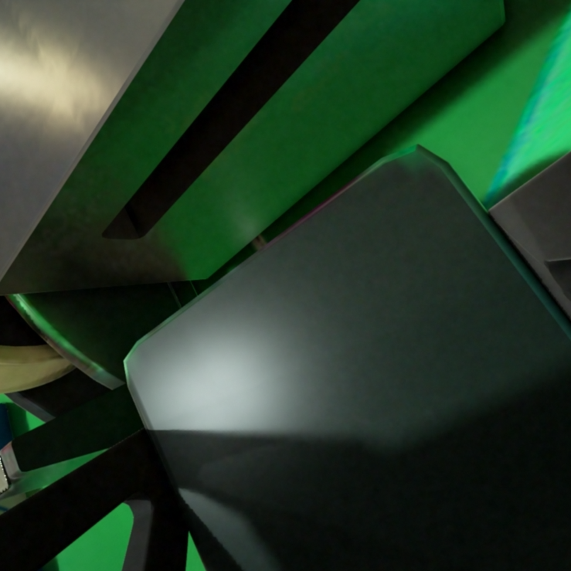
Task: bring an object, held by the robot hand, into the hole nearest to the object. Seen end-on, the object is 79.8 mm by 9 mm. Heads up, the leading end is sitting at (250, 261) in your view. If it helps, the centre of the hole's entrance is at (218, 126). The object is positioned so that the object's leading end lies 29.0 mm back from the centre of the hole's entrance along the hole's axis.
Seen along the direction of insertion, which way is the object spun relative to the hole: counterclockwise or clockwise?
It's spun clockwise.
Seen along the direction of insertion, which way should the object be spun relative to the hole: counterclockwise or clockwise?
It should be spun counterclockwise.
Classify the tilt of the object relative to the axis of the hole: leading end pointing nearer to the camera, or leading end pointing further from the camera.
Further
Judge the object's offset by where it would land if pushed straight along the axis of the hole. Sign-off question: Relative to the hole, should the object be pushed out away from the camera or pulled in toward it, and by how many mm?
In toward the camera, 3.1 mm
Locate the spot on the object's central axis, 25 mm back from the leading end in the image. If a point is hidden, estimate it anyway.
(310, 368)
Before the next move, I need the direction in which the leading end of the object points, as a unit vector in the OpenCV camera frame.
[-0.47, -0.85, 0.25]
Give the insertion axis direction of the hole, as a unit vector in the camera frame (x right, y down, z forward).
[-0.47, -0.86, 0.20]
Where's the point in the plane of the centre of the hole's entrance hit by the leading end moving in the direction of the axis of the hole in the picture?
(191, 152)
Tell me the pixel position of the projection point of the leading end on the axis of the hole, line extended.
(282, 239)
